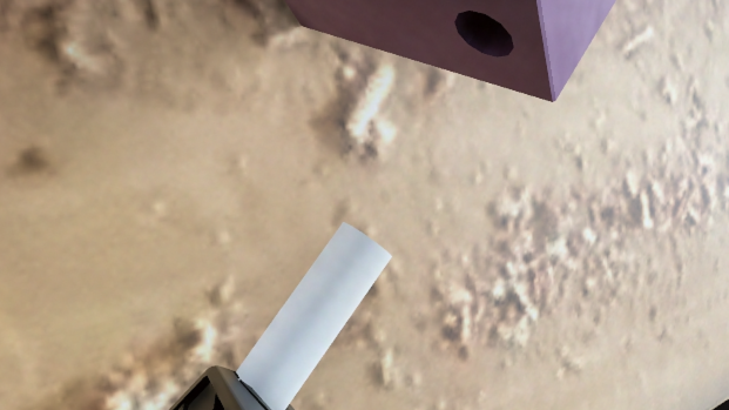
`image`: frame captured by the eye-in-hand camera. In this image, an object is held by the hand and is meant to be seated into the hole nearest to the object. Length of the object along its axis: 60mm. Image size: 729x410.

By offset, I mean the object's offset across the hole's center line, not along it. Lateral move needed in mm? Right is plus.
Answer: -2 mm

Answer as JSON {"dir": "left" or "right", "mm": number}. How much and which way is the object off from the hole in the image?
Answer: {"dir": "right", "mm": 2}

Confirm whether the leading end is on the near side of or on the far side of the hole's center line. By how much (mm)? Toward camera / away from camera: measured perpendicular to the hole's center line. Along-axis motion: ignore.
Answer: 0 mm

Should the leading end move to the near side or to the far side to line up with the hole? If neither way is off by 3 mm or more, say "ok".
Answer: ok

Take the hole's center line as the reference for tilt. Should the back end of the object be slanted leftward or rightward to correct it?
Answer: It should be slanted rightward.

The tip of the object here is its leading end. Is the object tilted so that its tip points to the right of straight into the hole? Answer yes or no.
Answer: yes

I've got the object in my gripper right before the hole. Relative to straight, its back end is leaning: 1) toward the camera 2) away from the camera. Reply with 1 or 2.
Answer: 2

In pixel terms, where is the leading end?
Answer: (367, 239)

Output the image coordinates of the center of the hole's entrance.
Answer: (483, 34)

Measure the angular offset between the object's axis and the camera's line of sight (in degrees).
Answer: 84

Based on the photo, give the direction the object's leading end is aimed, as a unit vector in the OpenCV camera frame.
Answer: [0.58, -0.81, 0.12]

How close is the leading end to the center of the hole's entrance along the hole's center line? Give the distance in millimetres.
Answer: 34 mm

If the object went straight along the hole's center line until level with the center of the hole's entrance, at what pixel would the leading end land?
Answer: (495, 39)
